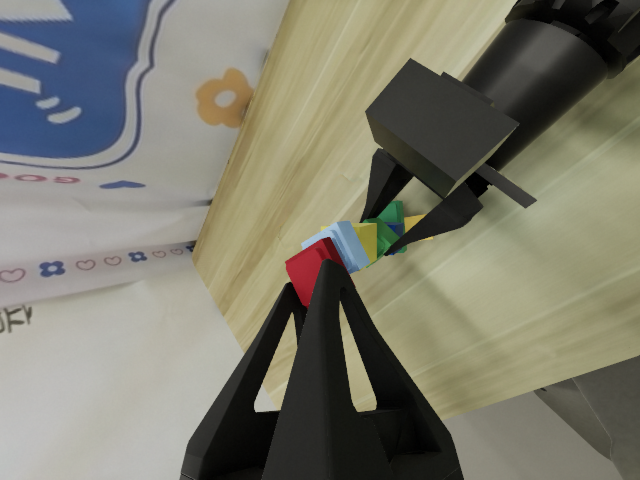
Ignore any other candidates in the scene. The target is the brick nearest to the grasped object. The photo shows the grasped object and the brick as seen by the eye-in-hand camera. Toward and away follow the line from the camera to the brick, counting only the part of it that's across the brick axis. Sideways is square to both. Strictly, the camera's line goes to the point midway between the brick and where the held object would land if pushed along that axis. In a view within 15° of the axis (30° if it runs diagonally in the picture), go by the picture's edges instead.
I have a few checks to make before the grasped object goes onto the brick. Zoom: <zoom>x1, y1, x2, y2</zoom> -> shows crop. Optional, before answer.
<zoom>260, 210, 390, 340</zoom>
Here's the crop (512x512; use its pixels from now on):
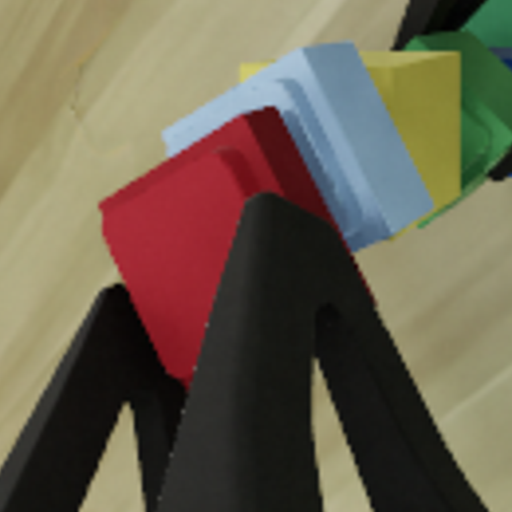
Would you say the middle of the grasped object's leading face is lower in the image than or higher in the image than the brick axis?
Lower
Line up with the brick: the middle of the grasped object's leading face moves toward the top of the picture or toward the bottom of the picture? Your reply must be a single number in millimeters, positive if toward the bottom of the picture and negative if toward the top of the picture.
-8
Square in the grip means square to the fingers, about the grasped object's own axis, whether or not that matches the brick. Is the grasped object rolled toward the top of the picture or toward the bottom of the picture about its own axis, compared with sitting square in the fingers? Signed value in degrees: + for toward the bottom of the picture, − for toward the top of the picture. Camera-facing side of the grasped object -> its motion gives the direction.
-1
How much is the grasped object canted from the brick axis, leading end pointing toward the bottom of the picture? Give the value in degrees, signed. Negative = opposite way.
-1
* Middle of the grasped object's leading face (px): (247, 242)
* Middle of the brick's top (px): (251, 186)
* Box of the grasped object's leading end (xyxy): [135, 102, 381, 368]
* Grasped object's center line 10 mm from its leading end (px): (210, 261)
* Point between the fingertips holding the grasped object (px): (209, 254)
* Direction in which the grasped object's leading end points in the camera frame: [0.54, -0.14, 0.83]
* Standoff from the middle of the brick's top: 4 mm
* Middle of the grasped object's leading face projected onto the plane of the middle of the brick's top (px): (261, 235)
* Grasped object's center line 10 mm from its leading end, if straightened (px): (209, 260)
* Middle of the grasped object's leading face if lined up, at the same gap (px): (236, 191)
